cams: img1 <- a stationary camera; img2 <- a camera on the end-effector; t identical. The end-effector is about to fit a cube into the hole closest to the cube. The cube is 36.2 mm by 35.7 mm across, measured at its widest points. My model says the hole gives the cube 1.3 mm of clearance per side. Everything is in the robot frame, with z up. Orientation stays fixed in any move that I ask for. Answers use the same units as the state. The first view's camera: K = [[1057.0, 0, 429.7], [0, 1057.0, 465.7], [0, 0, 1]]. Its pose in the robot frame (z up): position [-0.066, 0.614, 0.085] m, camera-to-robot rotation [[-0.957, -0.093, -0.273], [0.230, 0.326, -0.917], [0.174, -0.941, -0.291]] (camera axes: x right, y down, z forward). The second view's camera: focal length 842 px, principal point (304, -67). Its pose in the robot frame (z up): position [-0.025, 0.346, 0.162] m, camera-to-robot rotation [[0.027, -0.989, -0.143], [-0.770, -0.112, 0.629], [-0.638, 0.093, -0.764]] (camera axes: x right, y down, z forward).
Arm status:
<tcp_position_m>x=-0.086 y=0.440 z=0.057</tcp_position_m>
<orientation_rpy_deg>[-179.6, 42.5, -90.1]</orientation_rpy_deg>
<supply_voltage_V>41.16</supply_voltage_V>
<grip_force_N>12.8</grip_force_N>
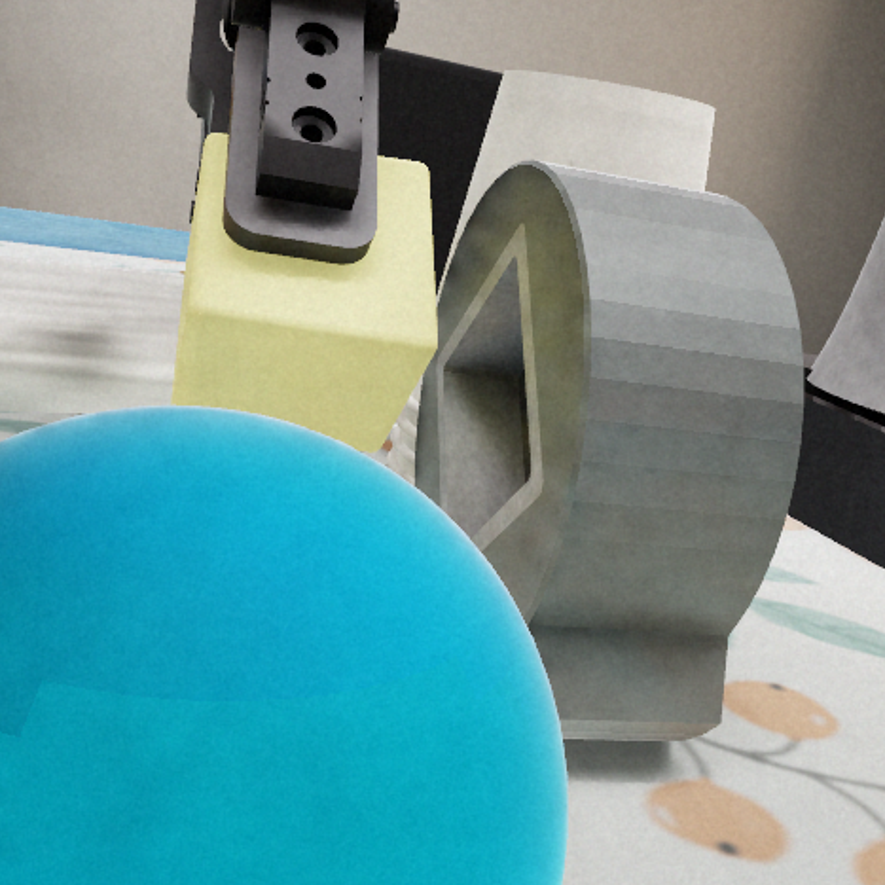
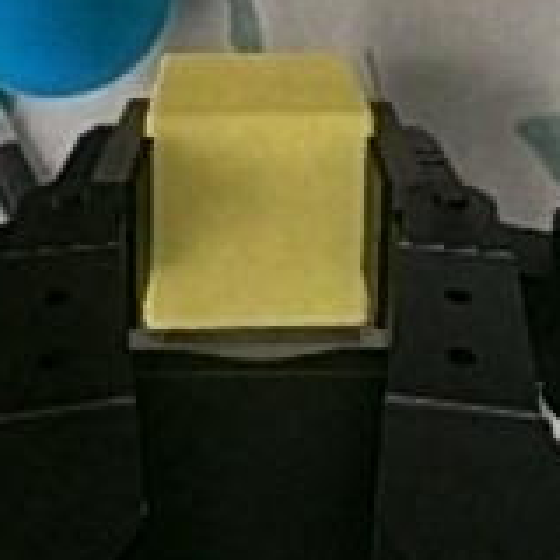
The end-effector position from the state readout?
x=-0.086 y=0.440 z=0.057
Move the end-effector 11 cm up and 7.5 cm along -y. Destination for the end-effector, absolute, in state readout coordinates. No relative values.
x=-0.086 y=0.365 z=0.167
